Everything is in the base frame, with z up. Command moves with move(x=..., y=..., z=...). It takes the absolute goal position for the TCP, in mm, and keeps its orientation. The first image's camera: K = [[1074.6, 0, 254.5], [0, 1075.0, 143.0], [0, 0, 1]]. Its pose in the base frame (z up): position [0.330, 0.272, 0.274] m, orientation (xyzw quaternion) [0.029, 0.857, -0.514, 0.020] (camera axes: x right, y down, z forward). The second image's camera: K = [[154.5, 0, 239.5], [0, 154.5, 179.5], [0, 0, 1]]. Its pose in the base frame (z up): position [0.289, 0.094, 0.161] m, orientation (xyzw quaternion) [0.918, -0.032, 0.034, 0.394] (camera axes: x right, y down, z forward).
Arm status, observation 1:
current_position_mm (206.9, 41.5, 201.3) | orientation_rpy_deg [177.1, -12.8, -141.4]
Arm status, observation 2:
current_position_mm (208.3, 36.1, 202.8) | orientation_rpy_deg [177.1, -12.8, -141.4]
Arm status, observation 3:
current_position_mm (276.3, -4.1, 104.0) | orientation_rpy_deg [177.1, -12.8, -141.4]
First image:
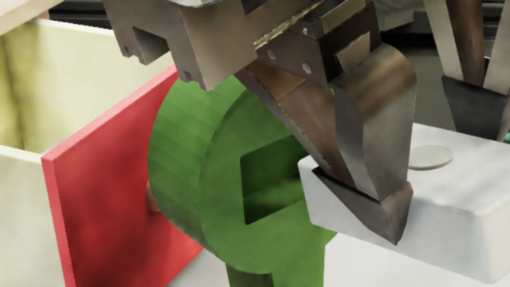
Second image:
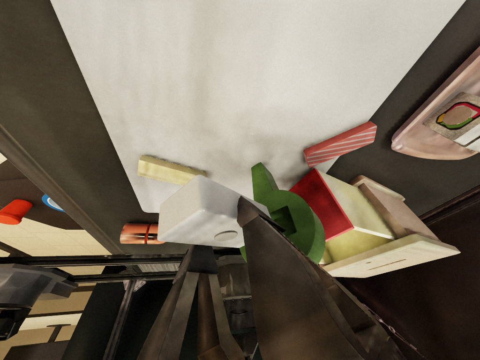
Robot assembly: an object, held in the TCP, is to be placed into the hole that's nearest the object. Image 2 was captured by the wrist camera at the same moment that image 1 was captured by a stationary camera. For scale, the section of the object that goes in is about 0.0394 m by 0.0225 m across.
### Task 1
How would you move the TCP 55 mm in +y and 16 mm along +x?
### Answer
move(x=292.3, y=50.9, z=104.0)
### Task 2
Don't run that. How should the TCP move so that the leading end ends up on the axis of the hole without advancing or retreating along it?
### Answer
move(x=284.4, y=1.7, z=101.7)
